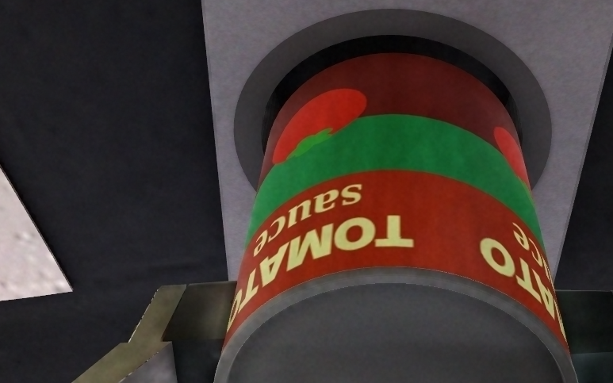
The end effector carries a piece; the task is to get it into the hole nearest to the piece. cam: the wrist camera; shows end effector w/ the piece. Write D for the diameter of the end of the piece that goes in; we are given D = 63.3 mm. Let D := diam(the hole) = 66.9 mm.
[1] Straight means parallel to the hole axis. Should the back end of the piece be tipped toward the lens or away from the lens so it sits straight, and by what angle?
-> Away from the lens, 9°
